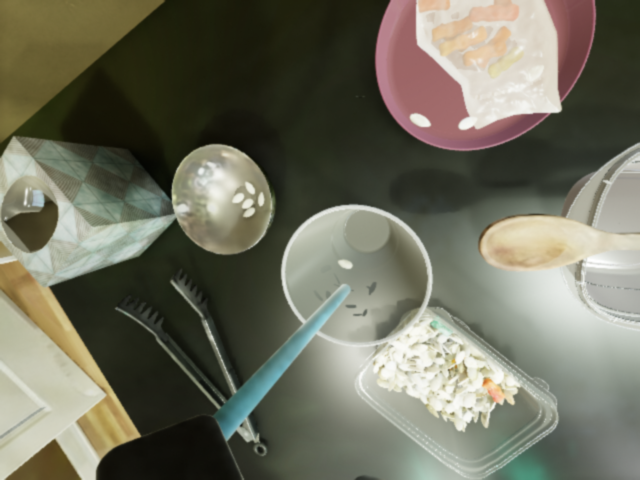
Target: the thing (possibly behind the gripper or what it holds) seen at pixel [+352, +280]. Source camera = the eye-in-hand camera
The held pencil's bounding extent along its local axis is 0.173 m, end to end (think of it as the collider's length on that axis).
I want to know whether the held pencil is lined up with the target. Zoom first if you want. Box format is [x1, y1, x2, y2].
[220, 100, 500, 380]
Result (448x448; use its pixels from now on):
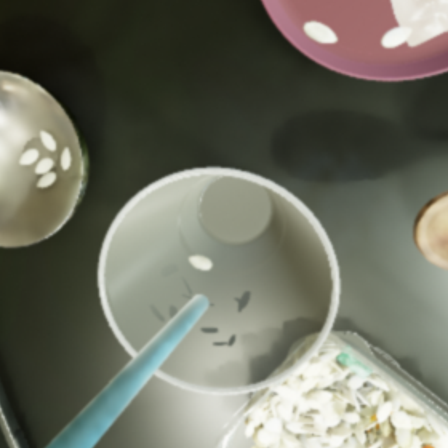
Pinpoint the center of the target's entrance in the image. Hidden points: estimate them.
(211, 288)
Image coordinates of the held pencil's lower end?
(201, 302)
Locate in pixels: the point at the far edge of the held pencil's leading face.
(198, 309)
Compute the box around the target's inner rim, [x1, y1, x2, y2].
[103, 174, 333, 390]
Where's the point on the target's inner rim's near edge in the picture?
(246, 177)
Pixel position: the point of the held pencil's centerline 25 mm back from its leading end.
(181, 324)
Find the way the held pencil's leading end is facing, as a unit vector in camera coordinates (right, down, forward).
[0.36, -0.15, 0.92]
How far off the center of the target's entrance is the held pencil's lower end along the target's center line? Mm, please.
9.7 mm
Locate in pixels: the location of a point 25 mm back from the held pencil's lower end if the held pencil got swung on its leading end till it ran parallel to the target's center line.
(191, 330)
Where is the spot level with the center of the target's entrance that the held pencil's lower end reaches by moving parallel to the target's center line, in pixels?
(204, 292)
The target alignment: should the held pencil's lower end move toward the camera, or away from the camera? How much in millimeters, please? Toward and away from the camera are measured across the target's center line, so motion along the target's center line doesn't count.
3.0 mm toward
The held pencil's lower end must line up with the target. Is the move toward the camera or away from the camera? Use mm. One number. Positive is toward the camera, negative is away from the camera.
3.0
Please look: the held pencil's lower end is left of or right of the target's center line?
Left
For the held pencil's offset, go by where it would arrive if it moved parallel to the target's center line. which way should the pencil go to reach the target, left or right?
right
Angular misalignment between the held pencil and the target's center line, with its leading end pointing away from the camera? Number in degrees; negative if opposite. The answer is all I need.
1.7
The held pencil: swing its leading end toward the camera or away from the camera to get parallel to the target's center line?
Toward
